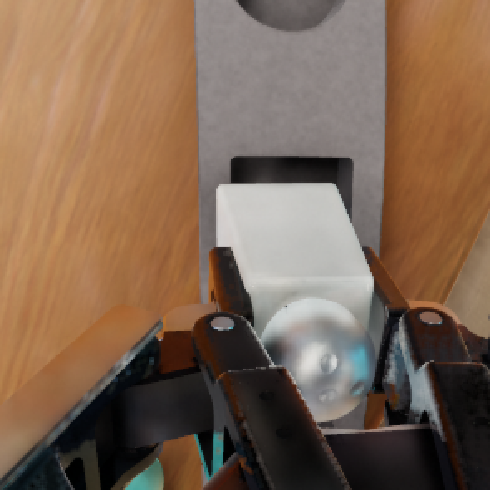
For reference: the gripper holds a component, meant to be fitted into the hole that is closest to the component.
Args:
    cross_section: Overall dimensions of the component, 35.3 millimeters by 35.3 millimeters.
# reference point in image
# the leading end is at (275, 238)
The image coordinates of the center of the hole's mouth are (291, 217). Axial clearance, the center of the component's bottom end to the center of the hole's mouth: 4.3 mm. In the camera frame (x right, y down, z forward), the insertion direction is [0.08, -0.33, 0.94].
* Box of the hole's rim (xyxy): [230, 156, 353, 275]
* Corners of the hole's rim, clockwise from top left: (230, 156), (353, 157), (348, 275), (231, 275)
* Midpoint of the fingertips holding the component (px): (289, 279)
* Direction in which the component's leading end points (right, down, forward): [0.01, -0.48, 0.88]
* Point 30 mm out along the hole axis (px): (303, 241)
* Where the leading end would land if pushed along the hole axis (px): (273, 234)
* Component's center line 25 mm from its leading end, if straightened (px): (282, 261)

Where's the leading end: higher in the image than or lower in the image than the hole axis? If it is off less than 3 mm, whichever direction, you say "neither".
Lower

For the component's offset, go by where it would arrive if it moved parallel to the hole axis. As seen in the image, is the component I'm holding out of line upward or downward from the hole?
downward

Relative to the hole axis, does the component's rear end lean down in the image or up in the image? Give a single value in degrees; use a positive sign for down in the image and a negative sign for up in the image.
9

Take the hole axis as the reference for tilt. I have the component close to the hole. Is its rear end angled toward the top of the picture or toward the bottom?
Bottom

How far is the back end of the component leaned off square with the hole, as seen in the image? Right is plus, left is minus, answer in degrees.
4°
